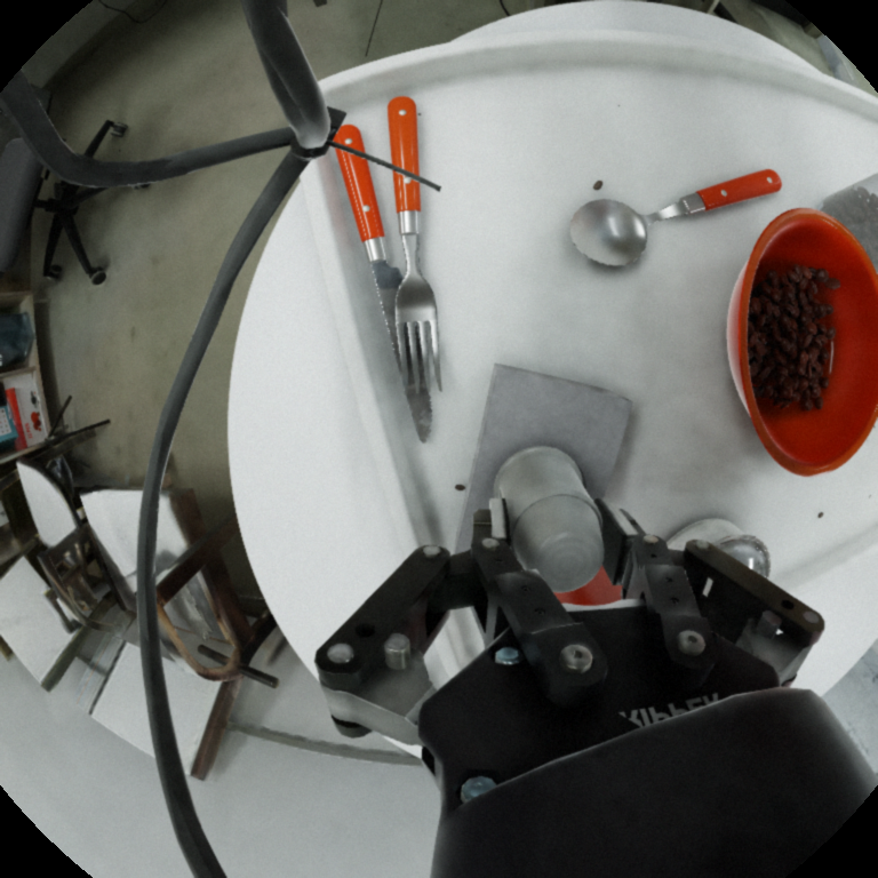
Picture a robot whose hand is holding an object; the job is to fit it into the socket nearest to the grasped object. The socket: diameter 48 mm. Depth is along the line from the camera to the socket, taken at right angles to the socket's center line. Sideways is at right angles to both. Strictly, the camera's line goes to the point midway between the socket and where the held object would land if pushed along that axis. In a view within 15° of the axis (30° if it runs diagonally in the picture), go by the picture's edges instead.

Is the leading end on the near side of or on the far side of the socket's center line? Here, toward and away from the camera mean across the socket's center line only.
near side

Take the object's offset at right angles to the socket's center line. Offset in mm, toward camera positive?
4.4 mm

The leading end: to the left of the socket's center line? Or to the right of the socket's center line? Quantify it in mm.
left, 1.2 mm

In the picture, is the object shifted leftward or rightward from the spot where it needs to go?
It's shifted leftward.

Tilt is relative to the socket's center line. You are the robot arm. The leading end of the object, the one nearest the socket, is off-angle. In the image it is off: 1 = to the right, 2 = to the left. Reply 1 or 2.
2

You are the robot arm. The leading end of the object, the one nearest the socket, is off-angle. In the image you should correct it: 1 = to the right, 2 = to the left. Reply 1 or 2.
1
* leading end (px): (538, 488)
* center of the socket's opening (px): (542, 492)
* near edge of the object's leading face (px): (524, 448)
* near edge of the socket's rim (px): (528, 452)
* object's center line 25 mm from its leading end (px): (546, 509)
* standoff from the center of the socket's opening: 3.2 mm
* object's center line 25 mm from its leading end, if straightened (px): (545, 510)
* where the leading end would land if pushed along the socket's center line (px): (537, 486)
